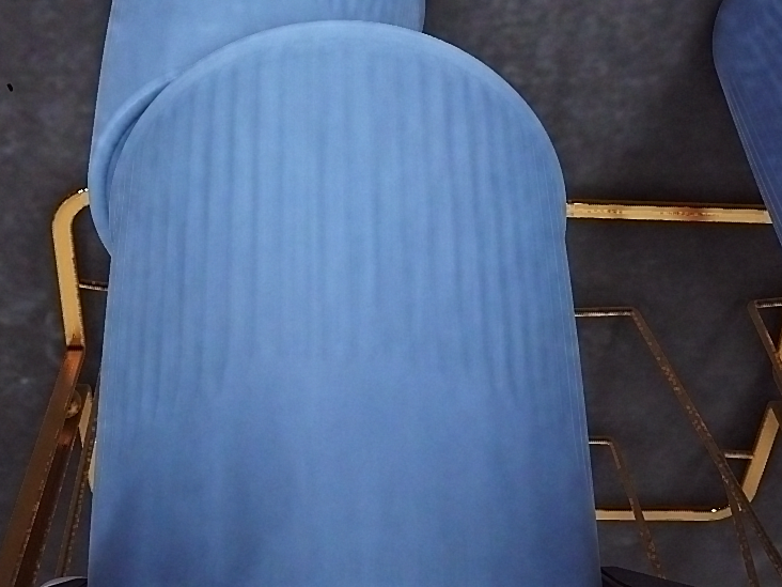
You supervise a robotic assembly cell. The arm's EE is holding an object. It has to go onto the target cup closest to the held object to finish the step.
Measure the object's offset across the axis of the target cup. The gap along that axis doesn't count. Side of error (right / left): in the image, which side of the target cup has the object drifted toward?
Right

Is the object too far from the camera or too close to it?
Too far from the camera, by 1 mm.

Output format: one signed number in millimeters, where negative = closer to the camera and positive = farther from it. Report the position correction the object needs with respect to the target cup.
-1
